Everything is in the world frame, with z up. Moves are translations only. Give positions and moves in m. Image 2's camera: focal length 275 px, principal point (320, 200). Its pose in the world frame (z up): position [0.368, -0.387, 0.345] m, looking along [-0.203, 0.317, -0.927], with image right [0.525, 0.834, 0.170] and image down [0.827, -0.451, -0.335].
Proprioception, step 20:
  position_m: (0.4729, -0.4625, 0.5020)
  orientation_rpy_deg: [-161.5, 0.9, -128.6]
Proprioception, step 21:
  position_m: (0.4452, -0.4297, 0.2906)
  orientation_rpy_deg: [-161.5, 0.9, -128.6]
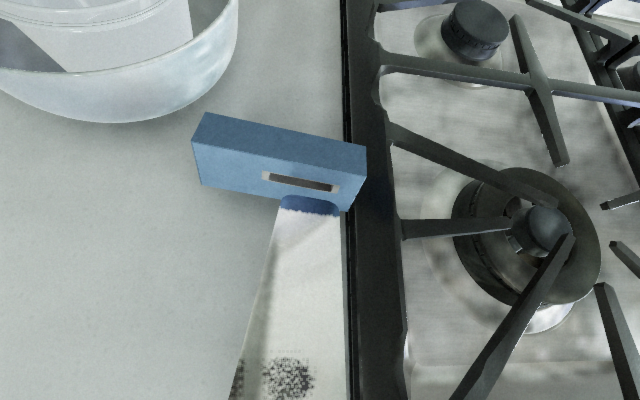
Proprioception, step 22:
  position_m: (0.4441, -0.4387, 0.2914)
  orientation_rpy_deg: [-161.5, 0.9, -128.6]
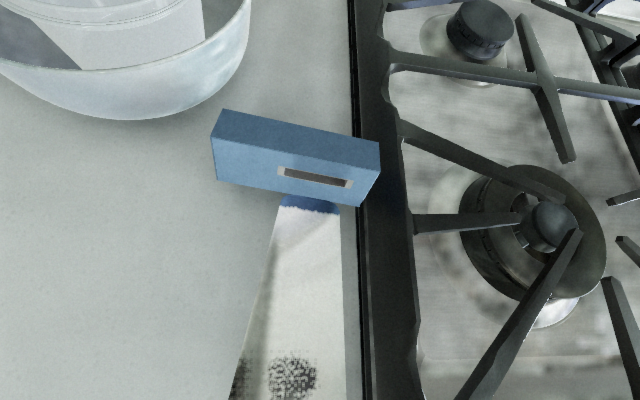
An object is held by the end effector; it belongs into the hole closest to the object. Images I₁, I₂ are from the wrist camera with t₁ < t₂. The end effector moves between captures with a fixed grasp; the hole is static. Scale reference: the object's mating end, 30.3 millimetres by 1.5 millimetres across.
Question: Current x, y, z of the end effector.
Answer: (0.4441, -0.4387, 0.2914)

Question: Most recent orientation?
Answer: [-161.5, 0.9, -128.6]
